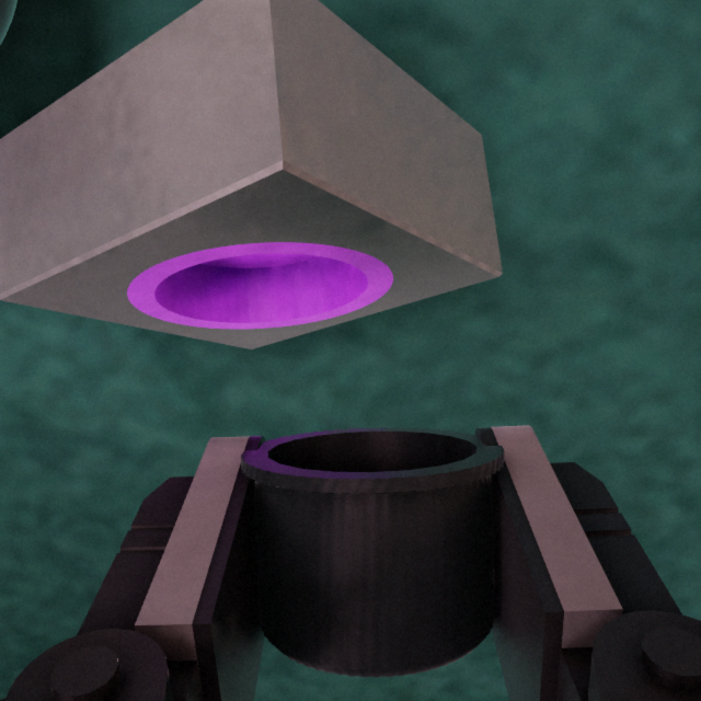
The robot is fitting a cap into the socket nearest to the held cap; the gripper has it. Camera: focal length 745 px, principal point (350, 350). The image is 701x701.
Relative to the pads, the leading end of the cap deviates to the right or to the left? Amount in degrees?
1° right
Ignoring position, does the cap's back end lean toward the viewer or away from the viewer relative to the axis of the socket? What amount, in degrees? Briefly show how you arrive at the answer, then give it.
If it were straight, the cap would be seen about 84° from end-on
It's seen about 101° from end-on
Its back end leans 101 - 84 = 17° away from the viewer, so its leading end points toward the viewer
=> 17° away
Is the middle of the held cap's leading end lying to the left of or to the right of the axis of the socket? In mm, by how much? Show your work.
Leading end at (371, 448), socket at (263, 292)
Gap along the axis ≈ 27.7 mm
Pushed straight in, it lands at (349, 237)
Its miss has a component of 90.4 px to the right
Scale that way ≈ 7.0 px/mm
Offset = 90.4 / 7.0 = 12.9 mm
=> 12.9 mm right
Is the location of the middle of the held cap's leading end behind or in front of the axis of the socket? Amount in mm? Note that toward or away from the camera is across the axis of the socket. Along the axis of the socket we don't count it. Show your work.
Leading end at (371, 448), socket at (263, 292)
Gap along the axis ≈ 27.7 mm
Pushed straight in, it lands at (349, 237)
Its miss has a component of 48.2 px toward the viewer
Scale that way ≈ 2.43 px/mm
Offset = 48.2 / 2.43 = 19.8 mm
=> 19.8 mm in front
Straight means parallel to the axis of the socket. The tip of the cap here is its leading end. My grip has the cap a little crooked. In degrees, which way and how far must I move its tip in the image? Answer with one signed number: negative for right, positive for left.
3°
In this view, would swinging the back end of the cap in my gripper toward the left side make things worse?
Yes
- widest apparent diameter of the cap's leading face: 262 px
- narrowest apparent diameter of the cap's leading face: 51 px
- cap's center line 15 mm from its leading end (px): (375, 569)
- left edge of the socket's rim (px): (157, 301)
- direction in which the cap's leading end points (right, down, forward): [-0.03, -1.00, -0.06]
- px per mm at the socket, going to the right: 6.5
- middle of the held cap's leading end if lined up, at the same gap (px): (276, 471)
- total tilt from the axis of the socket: 17°
